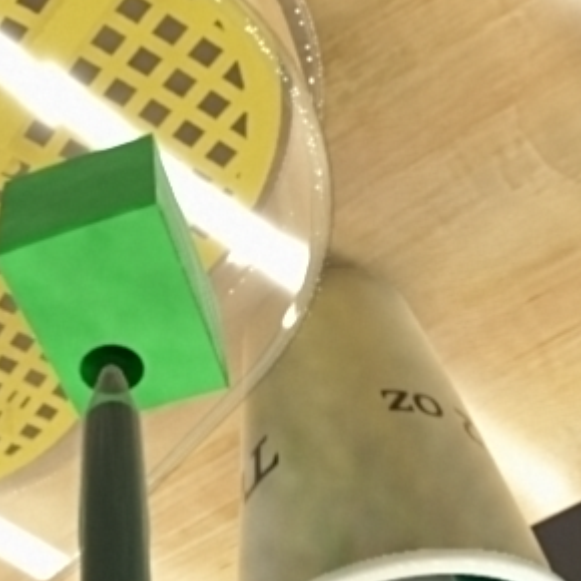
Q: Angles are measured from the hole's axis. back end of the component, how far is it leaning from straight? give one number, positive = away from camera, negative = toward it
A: -7°
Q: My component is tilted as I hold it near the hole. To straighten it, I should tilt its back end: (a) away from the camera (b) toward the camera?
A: a
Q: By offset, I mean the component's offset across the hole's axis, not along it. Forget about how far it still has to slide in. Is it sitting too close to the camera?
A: Yes
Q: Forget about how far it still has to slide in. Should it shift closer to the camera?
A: No
